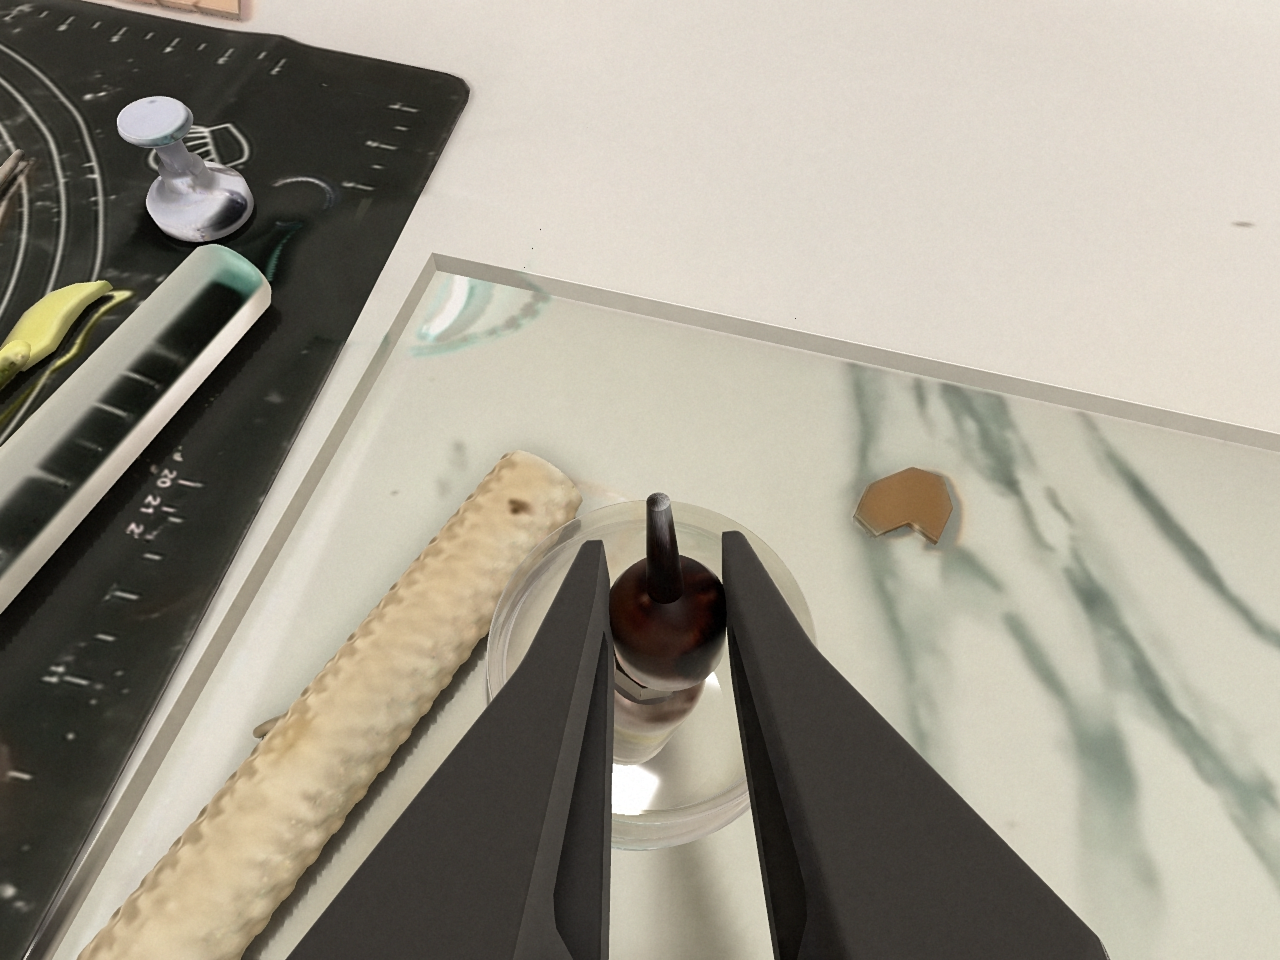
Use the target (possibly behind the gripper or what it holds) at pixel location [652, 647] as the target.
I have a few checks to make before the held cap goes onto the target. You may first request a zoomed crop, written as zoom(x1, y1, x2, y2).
zoom(550, 430, 870, 750)
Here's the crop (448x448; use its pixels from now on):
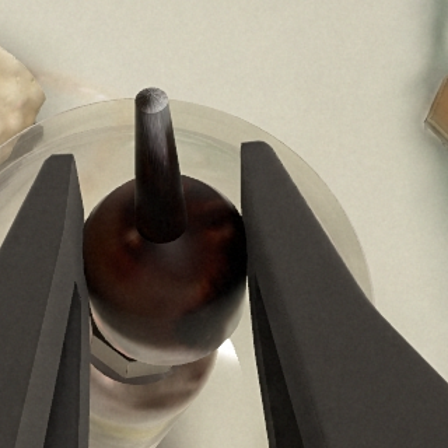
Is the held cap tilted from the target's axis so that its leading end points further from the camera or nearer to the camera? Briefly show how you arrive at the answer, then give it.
Leading end at [167, 296]
30 mm back along its center line: [156, 168]
If it were straight, that would be at [196, 218]
The difference has a component of 37.2 px further from the camera
At about 8.65 px/mm, that's 37.2 / 8.65 = 4.3 mm
Its back end leans asin(4.3 / 30) = 8° that way, so its leading end points nearer to the camera
So: nearer
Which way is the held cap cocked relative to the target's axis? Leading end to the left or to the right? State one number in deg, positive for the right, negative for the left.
11
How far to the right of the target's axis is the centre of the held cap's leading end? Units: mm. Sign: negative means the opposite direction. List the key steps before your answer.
Leading end at [167, 296], target at [143, 304]
Gap along the axis ≈ 4.4 mm
Pushed straight on, it lands at [164, 305]
Its miss has a component of 20.1 px to the right
Scale that way ≈ 7.44 px/mm
Offset = 20.1 / 7.44 = 2.7 mm
So: 2.7
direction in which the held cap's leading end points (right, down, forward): [0.07, 0.63, 0.77]
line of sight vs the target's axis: 16°
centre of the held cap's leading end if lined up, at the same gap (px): [146, 295]
